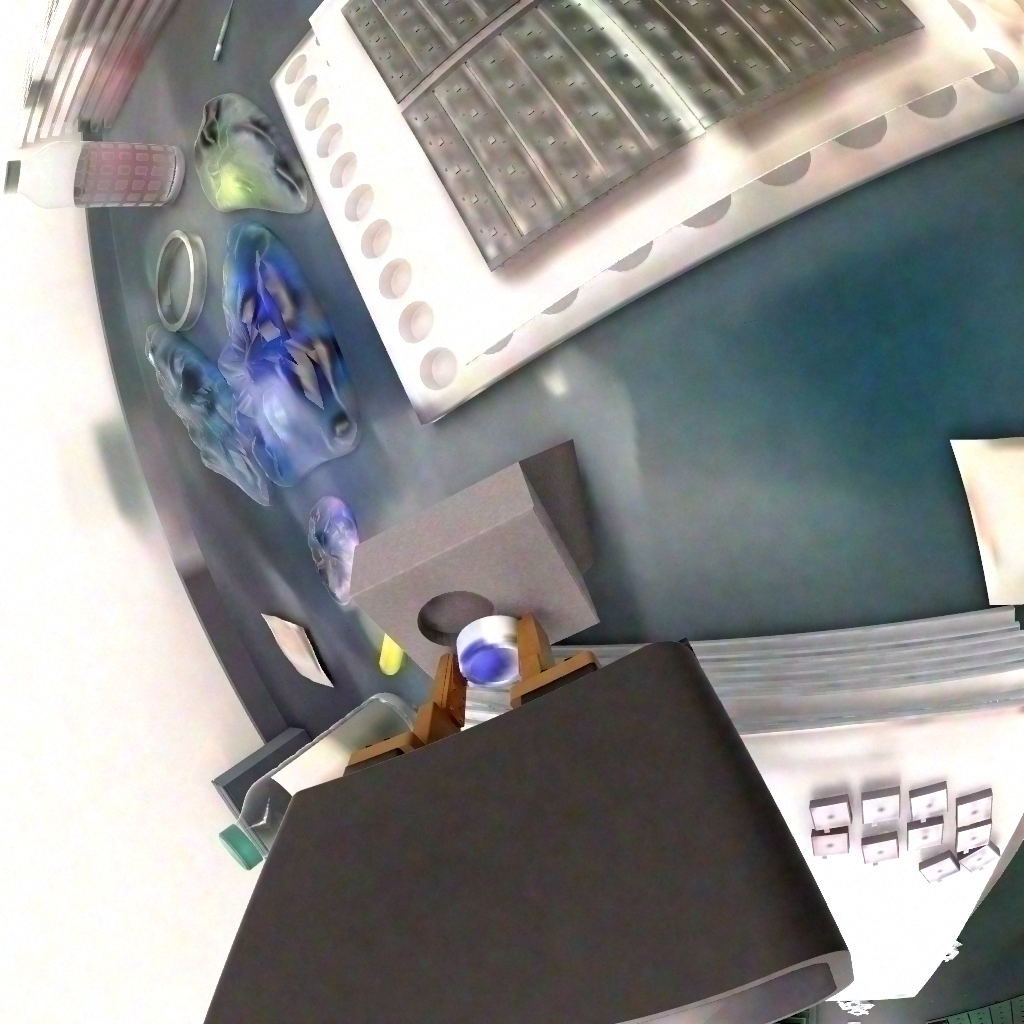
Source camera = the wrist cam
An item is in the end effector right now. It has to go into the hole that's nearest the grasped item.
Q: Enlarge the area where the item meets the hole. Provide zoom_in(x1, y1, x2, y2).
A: zoom_in(340, 500, 610, 770)
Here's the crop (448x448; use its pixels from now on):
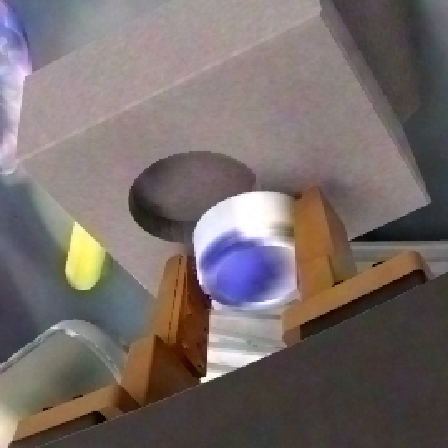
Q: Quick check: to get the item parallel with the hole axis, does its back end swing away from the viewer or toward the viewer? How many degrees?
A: 0°
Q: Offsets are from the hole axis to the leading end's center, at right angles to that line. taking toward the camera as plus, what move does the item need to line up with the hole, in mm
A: +12.8 mm
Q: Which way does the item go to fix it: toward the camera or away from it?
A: Toward the camera, 12.8 mm.
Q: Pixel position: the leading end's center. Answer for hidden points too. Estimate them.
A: (254, 234)
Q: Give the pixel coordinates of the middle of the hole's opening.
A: (195, 199)
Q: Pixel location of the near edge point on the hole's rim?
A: (186, 152)
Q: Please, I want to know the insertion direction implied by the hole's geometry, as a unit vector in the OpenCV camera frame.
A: [-0.16, -0.56, 0.81]
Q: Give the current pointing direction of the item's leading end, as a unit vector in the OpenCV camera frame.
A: [-0.17, -0.56, 0.81]
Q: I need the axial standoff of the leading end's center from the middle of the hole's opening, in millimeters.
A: 2.7
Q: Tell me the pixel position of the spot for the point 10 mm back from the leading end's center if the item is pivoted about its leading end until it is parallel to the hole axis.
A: (260, 264)
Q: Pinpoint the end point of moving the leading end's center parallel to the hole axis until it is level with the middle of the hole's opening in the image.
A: (252, 226)
